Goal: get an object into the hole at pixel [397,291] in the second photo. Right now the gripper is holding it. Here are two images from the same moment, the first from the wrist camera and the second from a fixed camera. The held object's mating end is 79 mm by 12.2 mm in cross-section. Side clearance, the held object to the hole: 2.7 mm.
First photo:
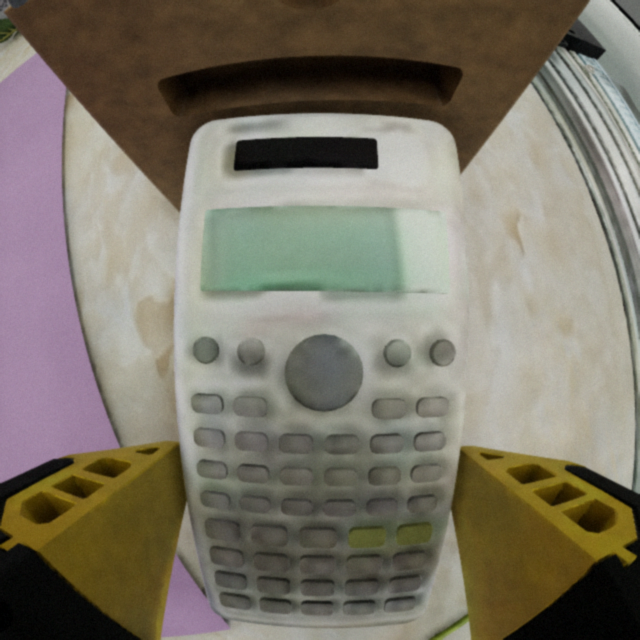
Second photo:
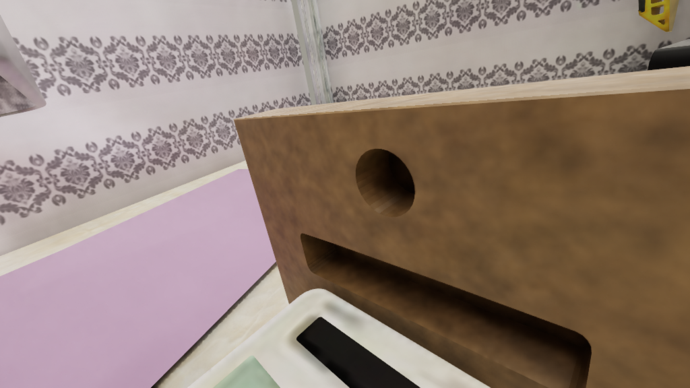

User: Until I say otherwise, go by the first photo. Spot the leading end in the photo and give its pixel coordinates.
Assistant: (322, 121)

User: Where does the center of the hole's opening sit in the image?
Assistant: (311, 79)

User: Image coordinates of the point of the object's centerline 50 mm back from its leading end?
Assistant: (321, 282)

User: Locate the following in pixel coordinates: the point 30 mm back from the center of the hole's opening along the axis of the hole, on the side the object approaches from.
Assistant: (316, 164)

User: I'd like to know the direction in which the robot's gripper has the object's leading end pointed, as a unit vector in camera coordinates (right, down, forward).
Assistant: [0.01, -1.00, 0.00]

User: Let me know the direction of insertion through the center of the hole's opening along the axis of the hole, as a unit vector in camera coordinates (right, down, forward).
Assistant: [-0.05, -0.99, 0.11]

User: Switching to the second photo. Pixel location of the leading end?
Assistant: (404, 344)

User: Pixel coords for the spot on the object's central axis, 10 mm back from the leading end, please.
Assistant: (381, 372)

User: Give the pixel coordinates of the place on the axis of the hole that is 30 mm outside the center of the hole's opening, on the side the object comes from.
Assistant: (318, 371)

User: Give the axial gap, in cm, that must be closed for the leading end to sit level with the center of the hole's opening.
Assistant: 0.40 cm

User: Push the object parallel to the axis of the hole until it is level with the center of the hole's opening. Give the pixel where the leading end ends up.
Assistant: (411, 335)

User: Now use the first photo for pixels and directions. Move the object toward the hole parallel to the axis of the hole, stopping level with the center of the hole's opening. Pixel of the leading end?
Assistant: (322, 112)

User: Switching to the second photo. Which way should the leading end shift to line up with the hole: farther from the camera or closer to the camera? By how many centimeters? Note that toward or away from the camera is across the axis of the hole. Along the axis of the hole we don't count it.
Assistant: Closer, 1.03 cm

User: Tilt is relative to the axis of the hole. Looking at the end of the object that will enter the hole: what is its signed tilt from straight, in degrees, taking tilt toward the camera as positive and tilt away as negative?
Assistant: 7°

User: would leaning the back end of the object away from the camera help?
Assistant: no

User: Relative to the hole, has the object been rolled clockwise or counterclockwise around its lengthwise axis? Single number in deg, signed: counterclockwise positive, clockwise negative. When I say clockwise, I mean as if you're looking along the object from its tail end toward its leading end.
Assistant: 2

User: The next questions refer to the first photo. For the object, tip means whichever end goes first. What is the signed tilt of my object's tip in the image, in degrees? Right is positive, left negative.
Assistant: 4°
